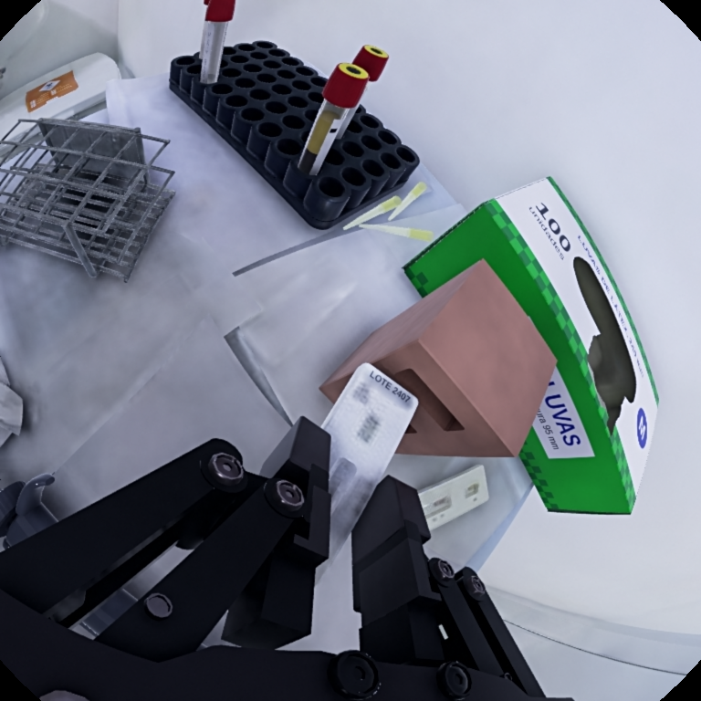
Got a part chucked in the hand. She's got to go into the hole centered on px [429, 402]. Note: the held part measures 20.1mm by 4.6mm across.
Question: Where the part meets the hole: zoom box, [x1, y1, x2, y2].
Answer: [250, 230, 550, 530]
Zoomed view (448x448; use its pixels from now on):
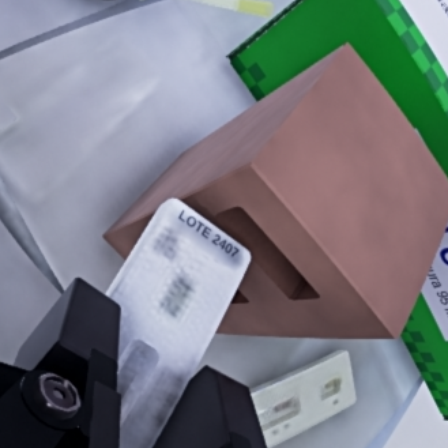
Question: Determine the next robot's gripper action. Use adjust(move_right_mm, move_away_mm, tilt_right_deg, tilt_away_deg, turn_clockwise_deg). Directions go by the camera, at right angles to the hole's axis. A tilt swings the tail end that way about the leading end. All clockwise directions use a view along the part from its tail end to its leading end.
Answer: adjust(12.5, 1.5, -10, -1, 4)
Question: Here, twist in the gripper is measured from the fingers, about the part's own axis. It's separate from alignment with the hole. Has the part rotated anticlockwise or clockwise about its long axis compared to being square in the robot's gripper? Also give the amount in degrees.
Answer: 6° anticlockwise
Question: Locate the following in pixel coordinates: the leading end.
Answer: [209, 227]
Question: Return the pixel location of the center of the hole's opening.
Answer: [267, 256]
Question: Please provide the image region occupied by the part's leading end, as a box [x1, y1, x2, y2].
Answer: [163, 193, 254, 257]
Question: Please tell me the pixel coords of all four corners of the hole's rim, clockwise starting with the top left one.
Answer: [212, 215], [239, 204], [322, 298], [290, 300]
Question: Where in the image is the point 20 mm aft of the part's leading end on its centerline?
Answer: [159, 316]
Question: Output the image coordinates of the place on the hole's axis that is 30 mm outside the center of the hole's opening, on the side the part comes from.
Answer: [174, 379]
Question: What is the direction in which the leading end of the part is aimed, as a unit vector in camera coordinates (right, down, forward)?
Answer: [0.48, -0.74, 0.46]
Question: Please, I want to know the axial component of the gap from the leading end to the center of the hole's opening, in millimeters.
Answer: 3.5
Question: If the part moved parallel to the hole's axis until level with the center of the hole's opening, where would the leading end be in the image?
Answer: [219, 215]
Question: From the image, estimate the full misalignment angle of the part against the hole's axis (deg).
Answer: 10
